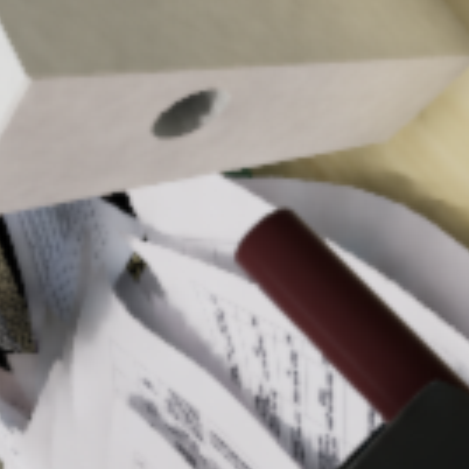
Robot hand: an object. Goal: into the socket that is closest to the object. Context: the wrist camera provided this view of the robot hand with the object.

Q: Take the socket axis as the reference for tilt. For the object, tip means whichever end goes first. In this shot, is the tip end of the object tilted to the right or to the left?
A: It's tilted to the left.

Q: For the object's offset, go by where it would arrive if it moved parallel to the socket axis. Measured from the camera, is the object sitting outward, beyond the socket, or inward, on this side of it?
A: Inward

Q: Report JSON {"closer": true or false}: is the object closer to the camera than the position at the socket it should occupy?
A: {"closer": true}
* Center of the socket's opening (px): (191, 114)
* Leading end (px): (257, 228)
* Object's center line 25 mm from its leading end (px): (382, 357)
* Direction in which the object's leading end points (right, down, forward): [-0.68, -0.68, 0.27]
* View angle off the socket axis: 66 degrees
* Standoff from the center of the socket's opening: 24 mm
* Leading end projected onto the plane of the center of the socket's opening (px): (181, 98)
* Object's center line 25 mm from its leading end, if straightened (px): (347, 384)
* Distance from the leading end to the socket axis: 7 mm
